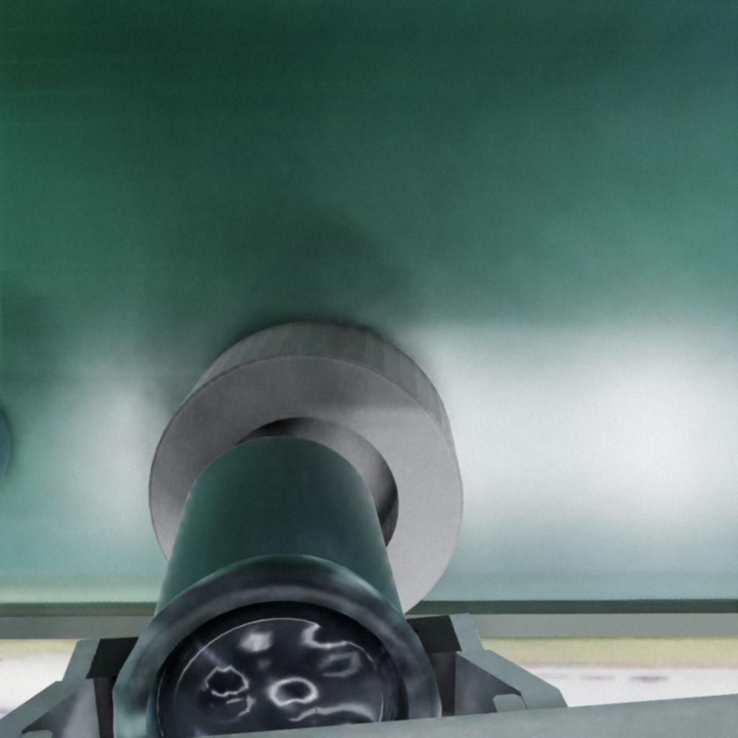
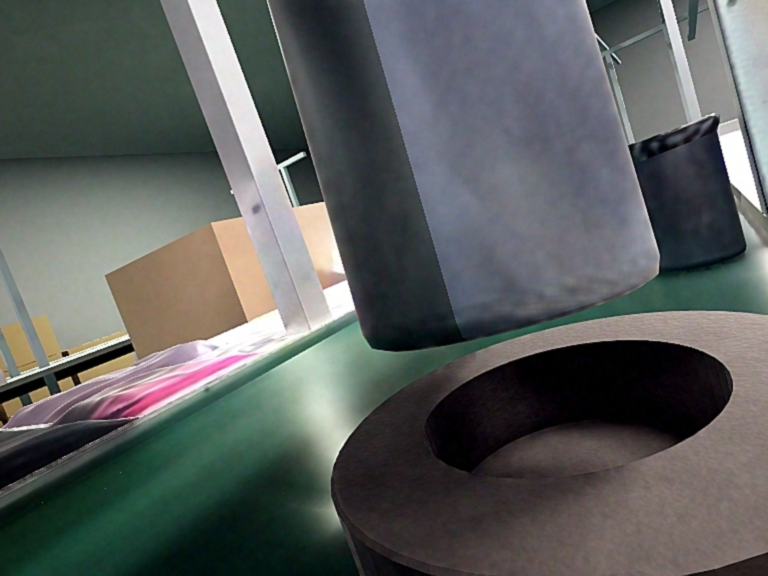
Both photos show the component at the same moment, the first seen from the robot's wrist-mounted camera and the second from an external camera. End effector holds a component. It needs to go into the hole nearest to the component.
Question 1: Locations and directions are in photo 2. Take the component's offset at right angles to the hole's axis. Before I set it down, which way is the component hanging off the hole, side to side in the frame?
Left
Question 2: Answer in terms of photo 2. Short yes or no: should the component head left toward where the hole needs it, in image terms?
No
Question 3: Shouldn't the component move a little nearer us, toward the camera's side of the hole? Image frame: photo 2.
No
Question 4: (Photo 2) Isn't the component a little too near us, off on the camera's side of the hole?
Yes
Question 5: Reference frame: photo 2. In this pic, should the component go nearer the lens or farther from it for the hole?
Farther
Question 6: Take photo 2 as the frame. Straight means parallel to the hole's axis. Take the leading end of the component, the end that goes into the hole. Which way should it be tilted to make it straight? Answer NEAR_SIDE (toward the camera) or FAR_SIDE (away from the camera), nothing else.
FAR_SIDE
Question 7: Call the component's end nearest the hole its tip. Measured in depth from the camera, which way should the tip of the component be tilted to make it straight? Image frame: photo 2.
Away from the camera
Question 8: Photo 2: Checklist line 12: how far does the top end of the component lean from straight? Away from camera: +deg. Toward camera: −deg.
7°
